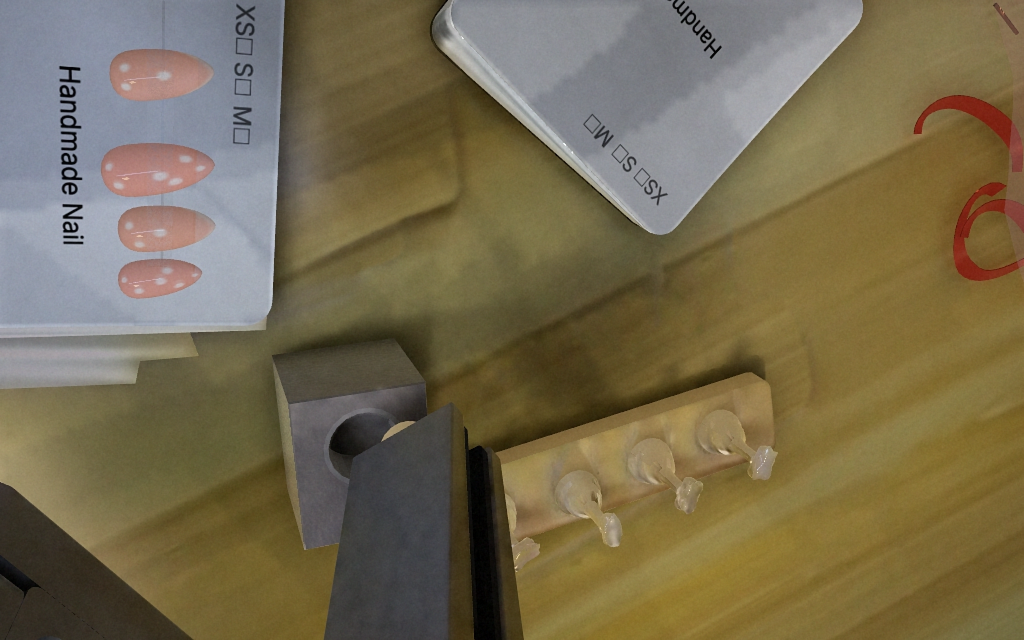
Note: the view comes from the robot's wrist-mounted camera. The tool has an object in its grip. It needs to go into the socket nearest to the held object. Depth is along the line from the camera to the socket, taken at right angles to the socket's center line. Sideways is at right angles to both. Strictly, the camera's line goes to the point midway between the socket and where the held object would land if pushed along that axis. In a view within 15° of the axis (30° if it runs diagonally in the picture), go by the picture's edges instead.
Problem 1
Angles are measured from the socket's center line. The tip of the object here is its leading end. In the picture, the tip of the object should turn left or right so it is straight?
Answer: right
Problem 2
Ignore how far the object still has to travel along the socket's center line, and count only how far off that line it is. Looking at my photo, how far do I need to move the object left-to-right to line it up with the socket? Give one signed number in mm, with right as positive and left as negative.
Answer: -7.0 mm
